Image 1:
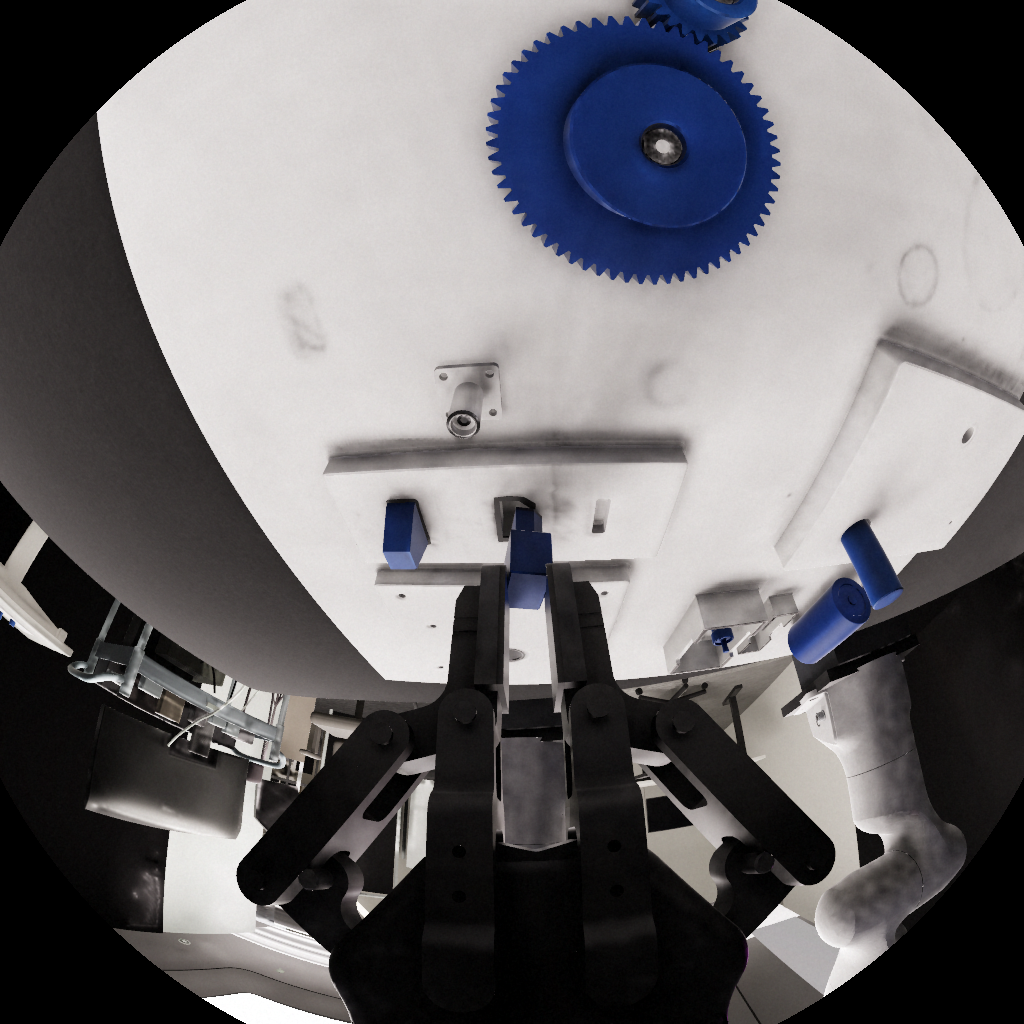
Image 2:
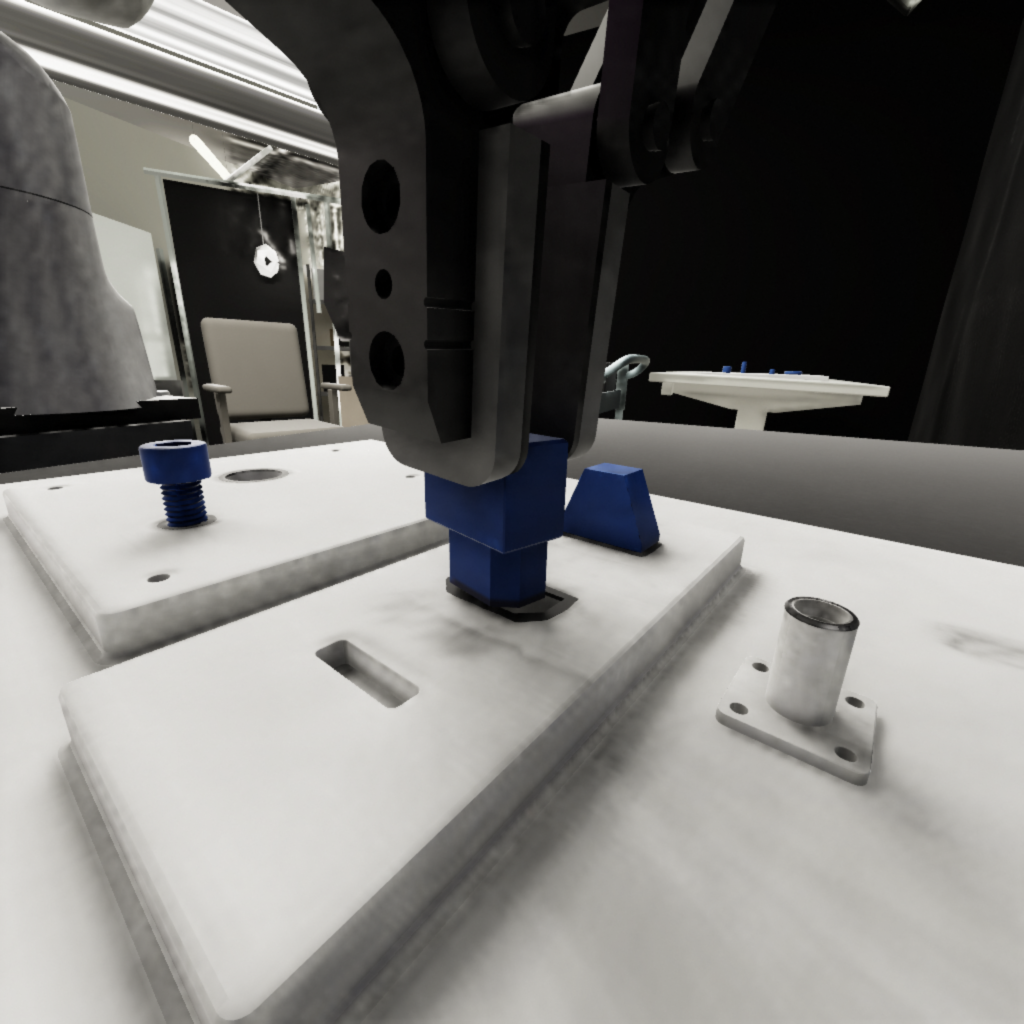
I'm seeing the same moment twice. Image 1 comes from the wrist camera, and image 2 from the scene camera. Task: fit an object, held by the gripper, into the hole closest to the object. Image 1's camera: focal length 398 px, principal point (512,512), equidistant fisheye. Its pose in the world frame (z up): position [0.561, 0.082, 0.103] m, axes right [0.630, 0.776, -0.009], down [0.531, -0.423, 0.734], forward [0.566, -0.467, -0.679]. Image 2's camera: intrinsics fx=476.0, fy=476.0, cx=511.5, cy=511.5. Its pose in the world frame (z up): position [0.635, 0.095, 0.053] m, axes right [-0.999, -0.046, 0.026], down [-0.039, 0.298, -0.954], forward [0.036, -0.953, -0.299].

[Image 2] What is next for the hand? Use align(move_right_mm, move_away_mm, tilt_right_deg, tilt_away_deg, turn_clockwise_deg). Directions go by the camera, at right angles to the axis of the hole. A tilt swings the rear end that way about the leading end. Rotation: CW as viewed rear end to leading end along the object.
align(2.6, 2.1, 0, -1, 0)
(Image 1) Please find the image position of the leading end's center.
(525,525)
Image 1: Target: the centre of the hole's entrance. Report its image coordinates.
(515,520)
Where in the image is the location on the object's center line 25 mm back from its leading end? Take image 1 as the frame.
(525,591)
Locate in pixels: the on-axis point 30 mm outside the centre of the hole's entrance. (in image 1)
(515,598)
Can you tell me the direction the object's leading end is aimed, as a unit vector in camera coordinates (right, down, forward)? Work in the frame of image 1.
[0.02, -0.74, 0.67]
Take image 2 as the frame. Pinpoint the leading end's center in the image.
(490,586)
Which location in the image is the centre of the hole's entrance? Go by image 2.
(505,591)
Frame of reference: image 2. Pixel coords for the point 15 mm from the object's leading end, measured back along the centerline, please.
(491,500)
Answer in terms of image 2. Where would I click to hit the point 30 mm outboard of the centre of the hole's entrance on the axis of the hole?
(509,417)
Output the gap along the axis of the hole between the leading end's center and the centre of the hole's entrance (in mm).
2 mm
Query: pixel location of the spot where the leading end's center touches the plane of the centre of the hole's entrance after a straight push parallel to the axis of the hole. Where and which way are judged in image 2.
(490,597)
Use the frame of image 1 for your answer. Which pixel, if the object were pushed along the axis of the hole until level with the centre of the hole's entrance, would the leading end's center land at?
(525,521)
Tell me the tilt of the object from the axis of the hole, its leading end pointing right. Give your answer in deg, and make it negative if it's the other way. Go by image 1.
0
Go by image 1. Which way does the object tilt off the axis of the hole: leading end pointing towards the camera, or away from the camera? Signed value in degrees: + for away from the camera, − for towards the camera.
-1
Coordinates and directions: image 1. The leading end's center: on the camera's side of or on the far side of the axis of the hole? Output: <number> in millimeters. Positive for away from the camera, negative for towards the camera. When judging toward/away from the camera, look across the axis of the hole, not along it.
1
